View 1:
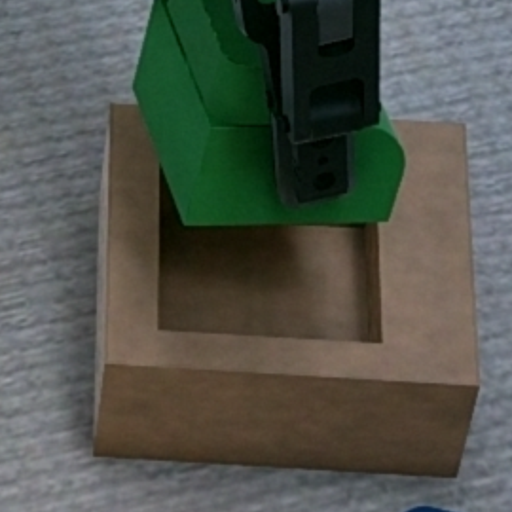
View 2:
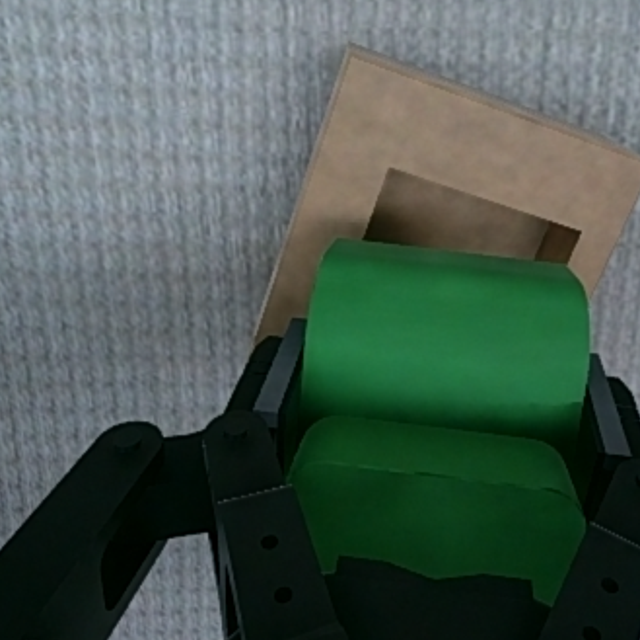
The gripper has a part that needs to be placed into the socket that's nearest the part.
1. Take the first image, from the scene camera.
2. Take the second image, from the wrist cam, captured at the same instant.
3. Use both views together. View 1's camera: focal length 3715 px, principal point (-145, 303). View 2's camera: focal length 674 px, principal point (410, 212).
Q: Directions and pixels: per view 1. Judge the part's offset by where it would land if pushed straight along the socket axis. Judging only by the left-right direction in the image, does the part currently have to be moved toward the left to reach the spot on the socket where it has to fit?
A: No
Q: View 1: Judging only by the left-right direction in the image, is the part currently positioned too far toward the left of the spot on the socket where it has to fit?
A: Yes
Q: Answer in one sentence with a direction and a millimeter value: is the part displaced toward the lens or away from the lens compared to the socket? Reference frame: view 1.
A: It is displaced 5.9 mm away from the lens.
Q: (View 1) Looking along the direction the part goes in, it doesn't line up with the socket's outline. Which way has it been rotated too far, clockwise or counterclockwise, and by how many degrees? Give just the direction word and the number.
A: counterclockwise 13
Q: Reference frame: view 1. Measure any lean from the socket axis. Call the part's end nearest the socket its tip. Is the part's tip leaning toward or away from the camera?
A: It's leaning toward the camera.
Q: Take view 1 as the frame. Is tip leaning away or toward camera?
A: toward
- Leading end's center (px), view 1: (258, 153)
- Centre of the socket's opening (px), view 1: (268, 249)
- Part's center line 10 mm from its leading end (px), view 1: (265, 127)
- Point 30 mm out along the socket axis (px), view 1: (280, 185)
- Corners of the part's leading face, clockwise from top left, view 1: (131, 86), (328, 84), (388, 222), (184, 225)
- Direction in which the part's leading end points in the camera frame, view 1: [-0.14, 0.73, 0.66]
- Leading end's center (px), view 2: (437, 361)
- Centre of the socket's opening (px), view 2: (450, 292)
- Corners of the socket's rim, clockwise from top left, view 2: (388, 166), (582, 231), (504, 402), (321, 352)
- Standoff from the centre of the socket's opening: 36.0 mm
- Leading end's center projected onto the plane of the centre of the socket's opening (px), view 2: (423, 305)
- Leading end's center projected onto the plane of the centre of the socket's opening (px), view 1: (245, 230)
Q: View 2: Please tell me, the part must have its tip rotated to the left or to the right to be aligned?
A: To the left.
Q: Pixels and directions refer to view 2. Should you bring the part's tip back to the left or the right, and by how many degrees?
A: The left, 4°
